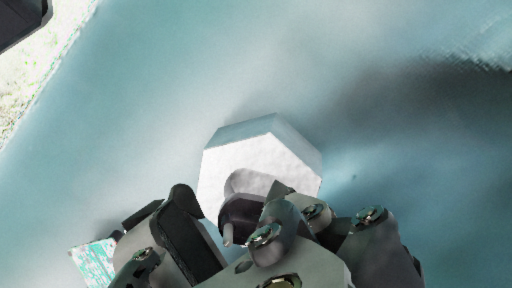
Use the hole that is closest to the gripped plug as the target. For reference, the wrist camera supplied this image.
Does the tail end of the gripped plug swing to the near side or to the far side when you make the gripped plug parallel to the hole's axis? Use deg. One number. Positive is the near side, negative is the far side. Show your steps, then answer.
Leading end at (248, 216)
10 mm back along its center line: (249, 226)
If it were straight, that would be at (245, 229)
The difference has a component of 3.0 px to the near side
At about 1.84 px/mm, that's 3.0 / 1.84 = 1.6 mm
Its tail end leans asin(1.6 / 10) = 9° that way, so its leading end points to the far side
Final answer: -9
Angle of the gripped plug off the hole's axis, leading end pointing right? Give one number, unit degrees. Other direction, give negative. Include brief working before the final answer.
Leading end at (248, 216)
10 mm back along its center line: (249, 226)
If it were straight, that would be at (245, 229)
The difference has a component of 3.6 px right
At about 2.24 px/mm, that's 3.6 / 2.24 = 1.6 mm
Its tail end leans asin(1.6 / 10) = 9° that way, so its leading end points left
Final answer: -9
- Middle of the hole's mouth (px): (254, 194)
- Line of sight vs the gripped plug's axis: 27°
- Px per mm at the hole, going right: 1.9
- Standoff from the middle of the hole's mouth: 20.0 mm
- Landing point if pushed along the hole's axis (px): (255, 194)
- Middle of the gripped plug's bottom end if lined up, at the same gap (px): (248, 216)
